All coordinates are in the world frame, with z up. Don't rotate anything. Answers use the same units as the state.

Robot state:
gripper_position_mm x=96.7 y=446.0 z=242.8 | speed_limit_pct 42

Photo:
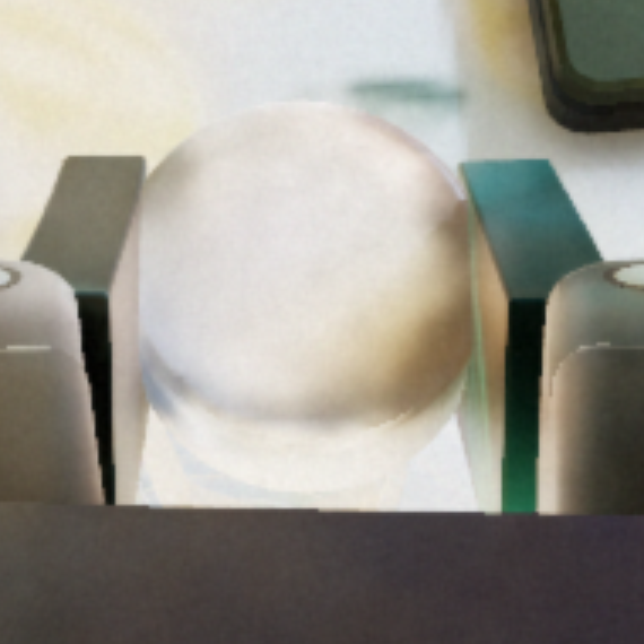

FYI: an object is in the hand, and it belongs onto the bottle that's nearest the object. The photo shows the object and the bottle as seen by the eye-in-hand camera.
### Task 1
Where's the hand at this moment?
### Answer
x=96.7 y=446.0 z=242.8
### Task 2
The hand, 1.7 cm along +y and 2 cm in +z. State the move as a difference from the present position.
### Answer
x=0.0 y=17.0 z=20.0
